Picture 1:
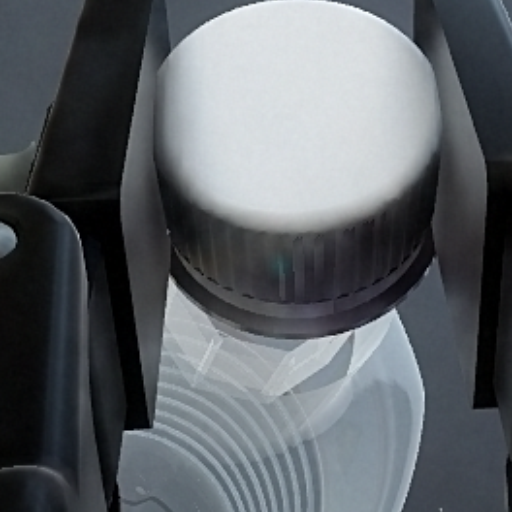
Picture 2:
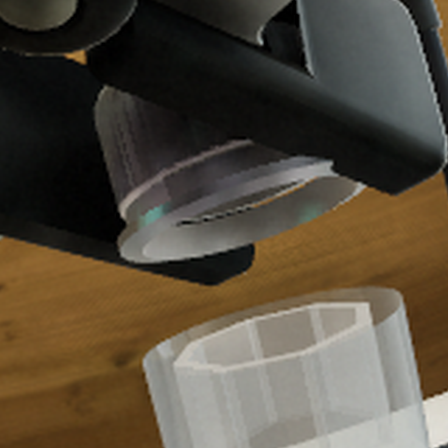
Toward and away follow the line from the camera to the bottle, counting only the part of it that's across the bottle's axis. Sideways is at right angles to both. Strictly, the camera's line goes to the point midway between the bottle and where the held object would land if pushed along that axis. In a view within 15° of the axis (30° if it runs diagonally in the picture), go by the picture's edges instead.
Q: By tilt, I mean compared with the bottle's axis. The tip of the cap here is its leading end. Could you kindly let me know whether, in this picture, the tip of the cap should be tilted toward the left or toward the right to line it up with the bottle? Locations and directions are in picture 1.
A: The tip should be tilted toward the left.
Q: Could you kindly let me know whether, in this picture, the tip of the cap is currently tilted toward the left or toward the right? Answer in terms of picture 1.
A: The tip is tilted toward the right.
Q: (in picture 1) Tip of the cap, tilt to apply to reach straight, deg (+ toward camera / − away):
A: -2.7°
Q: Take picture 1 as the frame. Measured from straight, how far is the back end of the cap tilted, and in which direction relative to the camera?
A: 2.7°, away from the camera
